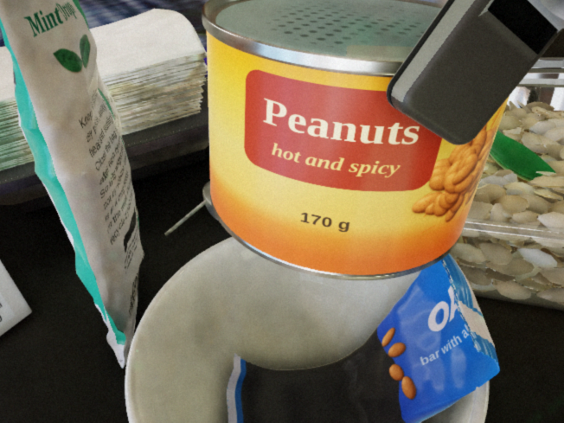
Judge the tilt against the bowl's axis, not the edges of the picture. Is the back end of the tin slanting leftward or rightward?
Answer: It slants rightward.
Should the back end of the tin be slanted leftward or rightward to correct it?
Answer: It should be slanted leftward.
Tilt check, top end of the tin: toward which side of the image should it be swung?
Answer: Left
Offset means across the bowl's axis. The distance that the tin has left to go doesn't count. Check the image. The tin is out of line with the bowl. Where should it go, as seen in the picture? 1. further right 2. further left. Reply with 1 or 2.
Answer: 2
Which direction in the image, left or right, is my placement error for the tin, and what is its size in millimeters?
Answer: Right, 16.4 mm
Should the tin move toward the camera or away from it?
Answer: toward
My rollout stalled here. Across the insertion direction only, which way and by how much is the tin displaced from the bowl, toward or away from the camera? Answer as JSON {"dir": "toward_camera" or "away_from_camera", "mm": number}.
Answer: {"dir": "away_from_camera", "mm": 29.6}
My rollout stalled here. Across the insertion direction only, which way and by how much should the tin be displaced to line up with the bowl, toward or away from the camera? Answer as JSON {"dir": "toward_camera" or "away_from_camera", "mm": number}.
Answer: {"dir": "toward_camera", "mm": 29.6}
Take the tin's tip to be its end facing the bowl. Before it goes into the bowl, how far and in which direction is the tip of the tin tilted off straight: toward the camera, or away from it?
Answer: 2° toward the camera
